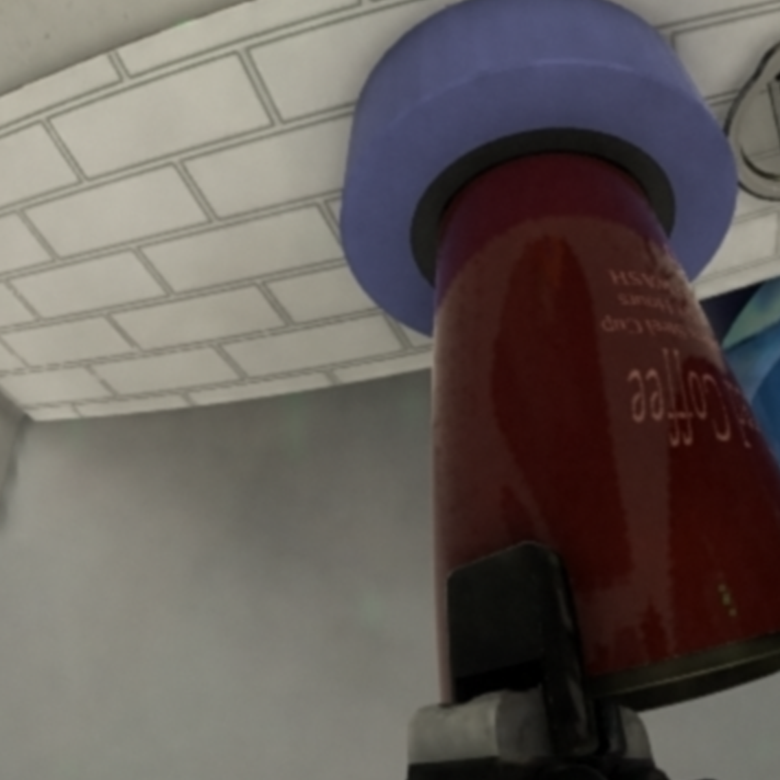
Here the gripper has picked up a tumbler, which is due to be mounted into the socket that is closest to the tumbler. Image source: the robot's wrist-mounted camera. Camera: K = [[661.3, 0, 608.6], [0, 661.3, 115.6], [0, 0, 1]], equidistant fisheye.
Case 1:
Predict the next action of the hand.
Shift the tumbler 6.1 mm away from the camera. Then slide it straight in.
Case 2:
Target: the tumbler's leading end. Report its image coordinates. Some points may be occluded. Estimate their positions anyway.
(545, 236)
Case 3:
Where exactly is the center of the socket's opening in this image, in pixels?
(545, 236)
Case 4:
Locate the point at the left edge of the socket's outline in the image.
(438, 258)
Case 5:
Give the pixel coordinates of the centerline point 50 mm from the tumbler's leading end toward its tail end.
(573, 363)
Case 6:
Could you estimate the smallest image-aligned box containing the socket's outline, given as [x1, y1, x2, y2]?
[434, 149, 653, 306]
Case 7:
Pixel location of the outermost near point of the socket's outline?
(527, 152)
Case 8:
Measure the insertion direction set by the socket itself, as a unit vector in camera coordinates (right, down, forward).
[-0.22, -0.58, 0.79]
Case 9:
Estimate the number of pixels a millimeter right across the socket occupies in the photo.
3.0
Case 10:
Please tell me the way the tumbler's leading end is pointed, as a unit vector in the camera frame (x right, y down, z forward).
[-0.21, -0.56, 0.80]
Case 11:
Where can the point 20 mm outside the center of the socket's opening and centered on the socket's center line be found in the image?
(555, 281)
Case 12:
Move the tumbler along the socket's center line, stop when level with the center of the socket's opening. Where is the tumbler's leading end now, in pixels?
(543, 224)
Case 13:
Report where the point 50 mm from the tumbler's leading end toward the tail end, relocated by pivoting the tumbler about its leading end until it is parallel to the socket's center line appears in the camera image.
(575, 365)
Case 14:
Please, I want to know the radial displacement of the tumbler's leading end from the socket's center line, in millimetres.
6.1 mm
